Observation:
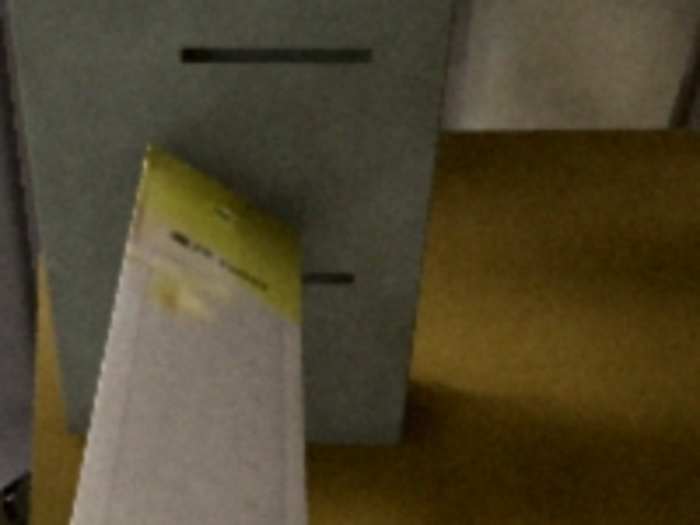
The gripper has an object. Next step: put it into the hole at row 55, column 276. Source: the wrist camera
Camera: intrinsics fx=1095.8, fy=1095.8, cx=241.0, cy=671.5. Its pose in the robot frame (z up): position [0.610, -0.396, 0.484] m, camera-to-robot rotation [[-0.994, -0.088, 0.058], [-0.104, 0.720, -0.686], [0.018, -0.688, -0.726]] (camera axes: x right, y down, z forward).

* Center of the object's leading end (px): (226, 191)
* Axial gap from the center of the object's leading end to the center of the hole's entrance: 0.25 cm
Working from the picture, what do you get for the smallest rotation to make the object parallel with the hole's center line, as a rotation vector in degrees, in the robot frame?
[0, 0, 0]
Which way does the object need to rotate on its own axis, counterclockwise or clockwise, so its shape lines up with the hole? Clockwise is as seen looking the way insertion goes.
Counterclockwise
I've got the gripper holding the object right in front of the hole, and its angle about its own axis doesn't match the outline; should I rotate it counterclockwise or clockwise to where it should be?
Rotate it 31° counterclockwise.
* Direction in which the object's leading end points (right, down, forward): [0.02, -0.73, 0.68]
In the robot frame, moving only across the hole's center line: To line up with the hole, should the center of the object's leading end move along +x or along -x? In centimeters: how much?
-x, 0.97 cm
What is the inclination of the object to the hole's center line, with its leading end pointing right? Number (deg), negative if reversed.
0
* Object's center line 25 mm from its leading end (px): (222, 244)
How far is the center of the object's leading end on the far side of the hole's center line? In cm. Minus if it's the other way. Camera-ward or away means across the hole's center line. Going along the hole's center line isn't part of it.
2.62
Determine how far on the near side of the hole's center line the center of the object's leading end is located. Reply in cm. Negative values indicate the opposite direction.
-2.62
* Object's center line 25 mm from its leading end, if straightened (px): (223, 243)
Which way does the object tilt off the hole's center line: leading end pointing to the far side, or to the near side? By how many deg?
0 degrees
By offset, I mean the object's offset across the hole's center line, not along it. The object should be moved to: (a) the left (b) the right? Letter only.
b
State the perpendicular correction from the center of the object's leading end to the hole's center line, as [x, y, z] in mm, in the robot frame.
[-9.7, -0.9, 26.2]
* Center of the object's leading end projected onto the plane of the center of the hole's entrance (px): (226, 186)
